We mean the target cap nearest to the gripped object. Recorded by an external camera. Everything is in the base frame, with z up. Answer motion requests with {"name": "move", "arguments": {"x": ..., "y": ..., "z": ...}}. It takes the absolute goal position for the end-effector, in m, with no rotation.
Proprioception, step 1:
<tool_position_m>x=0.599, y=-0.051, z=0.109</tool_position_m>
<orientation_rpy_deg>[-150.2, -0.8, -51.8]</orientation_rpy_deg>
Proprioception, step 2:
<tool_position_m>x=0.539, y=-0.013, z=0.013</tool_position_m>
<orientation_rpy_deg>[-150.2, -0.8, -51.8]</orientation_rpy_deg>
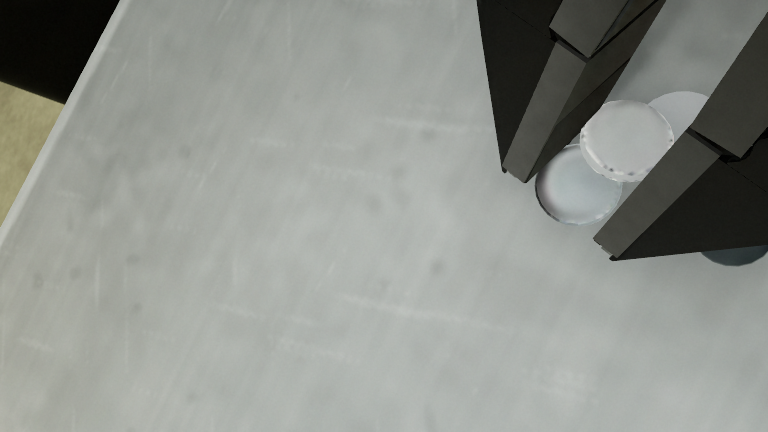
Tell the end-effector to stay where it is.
{"name": "move", "arguments": {"x": 0.539, "y": -0.013, "z": 0.013}}
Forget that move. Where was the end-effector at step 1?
x=0.599, y=-0.051, z=0.109
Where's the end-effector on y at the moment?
-0.013 m
